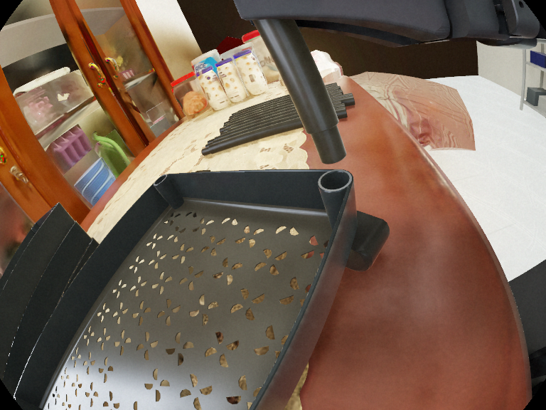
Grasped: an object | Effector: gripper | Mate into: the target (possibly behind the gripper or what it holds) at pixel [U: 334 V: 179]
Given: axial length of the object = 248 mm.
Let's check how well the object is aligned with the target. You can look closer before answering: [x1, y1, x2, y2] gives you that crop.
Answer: [280, 80, 420, 220]
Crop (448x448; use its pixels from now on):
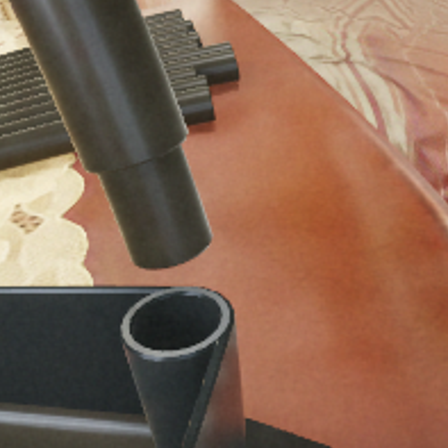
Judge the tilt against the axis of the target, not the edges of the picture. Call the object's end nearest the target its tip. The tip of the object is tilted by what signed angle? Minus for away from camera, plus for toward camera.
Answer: +10°
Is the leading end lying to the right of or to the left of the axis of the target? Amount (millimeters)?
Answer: 2 mm right
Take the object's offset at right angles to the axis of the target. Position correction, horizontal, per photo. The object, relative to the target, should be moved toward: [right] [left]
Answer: Left
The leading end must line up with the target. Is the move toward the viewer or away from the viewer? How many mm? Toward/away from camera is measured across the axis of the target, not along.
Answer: 9 mm toward
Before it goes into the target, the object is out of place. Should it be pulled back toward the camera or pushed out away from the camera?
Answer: Pulled back
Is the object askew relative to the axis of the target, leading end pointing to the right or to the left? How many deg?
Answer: 6 degrees right
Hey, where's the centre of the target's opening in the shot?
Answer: x=175, y=320
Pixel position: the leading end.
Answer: x=173, y=250
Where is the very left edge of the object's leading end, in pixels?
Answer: x=132, y=263
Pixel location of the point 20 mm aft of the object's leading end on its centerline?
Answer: x=129, y=133
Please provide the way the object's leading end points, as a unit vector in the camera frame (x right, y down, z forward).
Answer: [0.42, 0.79, 0.45]
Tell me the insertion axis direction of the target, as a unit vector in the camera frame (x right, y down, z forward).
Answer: [0.34, 0.71, 0.62]
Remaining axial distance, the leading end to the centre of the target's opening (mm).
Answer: 7 mm
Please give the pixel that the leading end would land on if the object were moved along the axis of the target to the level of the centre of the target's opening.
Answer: x=181, y=286
